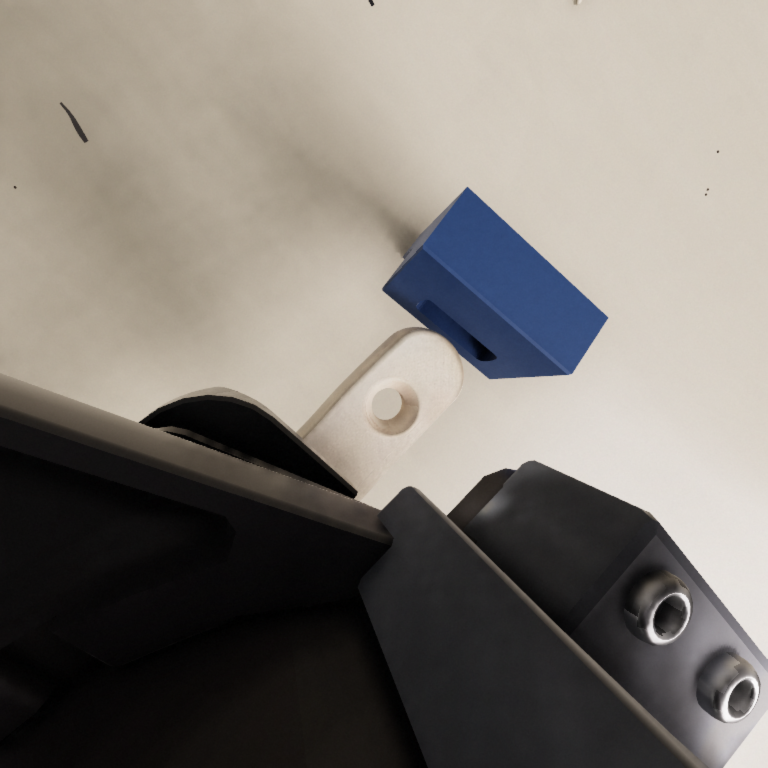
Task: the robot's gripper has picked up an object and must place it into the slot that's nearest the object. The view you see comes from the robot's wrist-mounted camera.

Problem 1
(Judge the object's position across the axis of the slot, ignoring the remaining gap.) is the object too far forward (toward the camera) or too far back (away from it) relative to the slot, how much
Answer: too far back, 2.2 mm

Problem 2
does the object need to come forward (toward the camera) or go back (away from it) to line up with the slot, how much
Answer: forward, 2.2 mm

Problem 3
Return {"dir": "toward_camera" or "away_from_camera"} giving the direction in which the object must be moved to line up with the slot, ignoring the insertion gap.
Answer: {"dir": "toward_camera"}

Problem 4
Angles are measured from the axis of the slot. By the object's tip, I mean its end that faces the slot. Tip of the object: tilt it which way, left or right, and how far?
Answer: 9° to the left

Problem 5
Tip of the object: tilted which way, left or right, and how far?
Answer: 9° to the right

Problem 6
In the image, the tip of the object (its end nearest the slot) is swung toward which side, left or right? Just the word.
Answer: right

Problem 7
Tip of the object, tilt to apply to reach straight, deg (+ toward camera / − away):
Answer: -2°

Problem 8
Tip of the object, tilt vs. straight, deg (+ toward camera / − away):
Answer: 2°
